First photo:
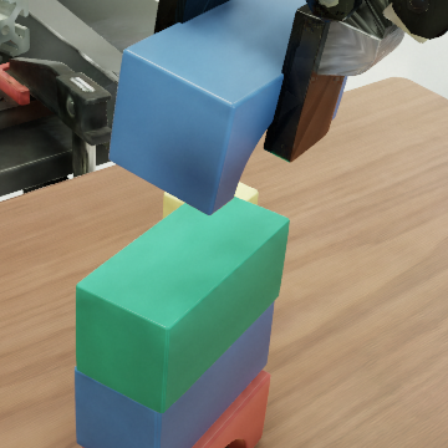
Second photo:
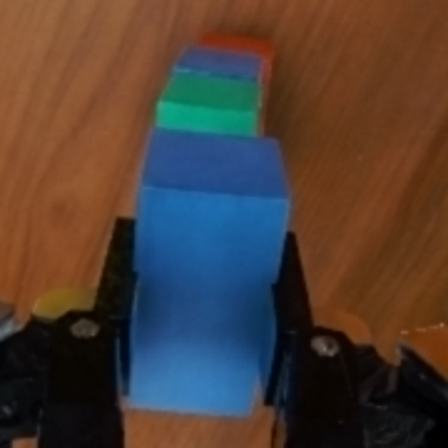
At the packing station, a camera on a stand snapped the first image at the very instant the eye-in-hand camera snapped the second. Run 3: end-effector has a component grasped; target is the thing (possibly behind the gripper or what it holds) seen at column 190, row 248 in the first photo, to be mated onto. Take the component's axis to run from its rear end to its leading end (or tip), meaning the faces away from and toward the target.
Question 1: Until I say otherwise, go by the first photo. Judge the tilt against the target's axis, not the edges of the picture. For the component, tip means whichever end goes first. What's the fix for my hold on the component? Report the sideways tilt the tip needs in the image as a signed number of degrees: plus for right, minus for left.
6°
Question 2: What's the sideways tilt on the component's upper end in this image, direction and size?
Right, 6°
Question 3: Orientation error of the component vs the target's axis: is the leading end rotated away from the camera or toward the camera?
away
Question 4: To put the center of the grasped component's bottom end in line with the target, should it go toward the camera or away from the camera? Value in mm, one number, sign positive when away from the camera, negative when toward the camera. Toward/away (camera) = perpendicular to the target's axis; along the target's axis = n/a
-3.1
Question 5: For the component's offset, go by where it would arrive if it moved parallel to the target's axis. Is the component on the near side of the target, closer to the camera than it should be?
No
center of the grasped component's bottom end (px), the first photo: [230, 138]
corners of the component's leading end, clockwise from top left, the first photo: [106, 160], [247, 74], [336, 119], [209, 218]
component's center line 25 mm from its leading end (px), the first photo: [249, 50]
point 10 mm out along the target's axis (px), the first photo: [192, 217]
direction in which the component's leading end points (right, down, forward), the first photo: [-0.23, 0.78, 0.58]
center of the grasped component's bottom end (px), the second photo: [201, 242]
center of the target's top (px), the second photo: [198, 202]
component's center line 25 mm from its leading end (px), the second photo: [199, 306]
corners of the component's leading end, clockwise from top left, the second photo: [150, 124], [278, 137], [245, 338], [137, 329]
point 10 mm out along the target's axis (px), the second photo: [192, 218]
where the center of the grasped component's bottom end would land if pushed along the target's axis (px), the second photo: [218, 184]
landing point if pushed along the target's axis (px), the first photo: [221, 244]
